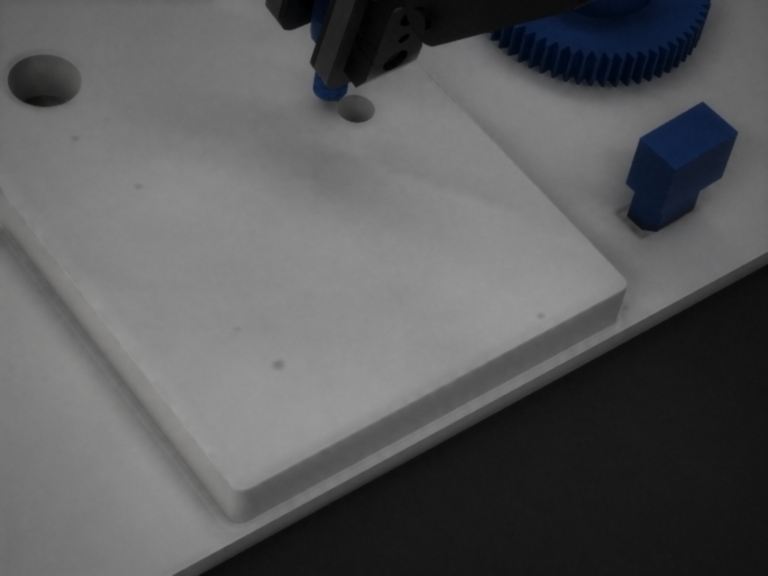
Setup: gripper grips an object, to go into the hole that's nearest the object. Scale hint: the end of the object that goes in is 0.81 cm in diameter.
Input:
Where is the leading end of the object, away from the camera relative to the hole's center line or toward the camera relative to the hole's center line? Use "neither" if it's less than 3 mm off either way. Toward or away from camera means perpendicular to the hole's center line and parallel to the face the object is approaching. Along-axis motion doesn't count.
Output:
neither

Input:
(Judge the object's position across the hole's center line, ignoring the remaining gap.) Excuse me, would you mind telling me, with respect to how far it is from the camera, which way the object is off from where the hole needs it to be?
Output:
Too far from the camera

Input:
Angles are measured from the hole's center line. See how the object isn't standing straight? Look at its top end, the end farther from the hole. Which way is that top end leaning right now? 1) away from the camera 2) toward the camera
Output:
2

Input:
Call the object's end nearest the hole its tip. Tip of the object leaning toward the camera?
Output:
No

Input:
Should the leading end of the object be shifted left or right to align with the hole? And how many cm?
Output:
right, 0.66 cm

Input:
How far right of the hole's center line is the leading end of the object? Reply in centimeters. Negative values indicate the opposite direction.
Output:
-0.66
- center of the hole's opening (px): (355, 108)
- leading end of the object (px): (330, 88)
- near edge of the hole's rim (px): (353, 121)
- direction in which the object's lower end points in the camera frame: [-0.11, 0.52, 0.85]

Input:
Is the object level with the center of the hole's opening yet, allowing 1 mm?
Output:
no
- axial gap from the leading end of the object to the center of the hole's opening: 0.38 cm
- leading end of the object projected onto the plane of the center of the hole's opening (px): (328, 99)
